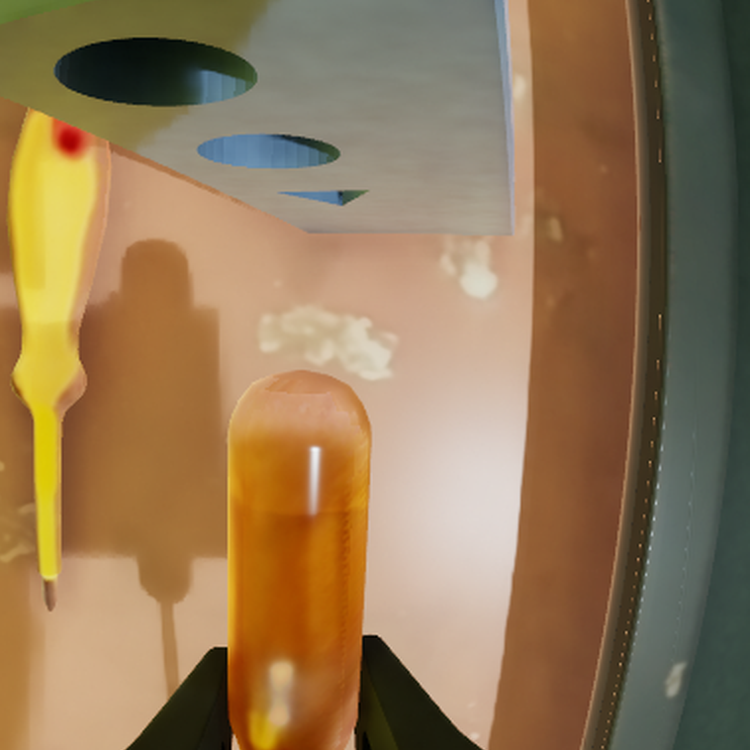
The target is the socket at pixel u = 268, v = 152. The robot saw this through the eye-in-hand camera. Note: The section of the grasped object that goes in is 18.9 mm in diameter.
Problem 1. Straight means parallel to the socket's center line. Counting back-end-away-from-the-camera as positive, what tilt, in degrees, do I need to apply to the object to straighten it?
-5 degrees
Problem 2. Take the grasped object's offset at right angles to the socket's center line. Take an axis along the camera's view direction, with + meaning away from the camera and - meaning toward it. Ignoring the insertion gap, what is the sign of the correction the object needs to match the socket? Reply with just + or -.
+
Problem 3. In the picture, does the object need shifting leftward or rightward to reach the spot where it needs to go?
It needs shifting leftward.
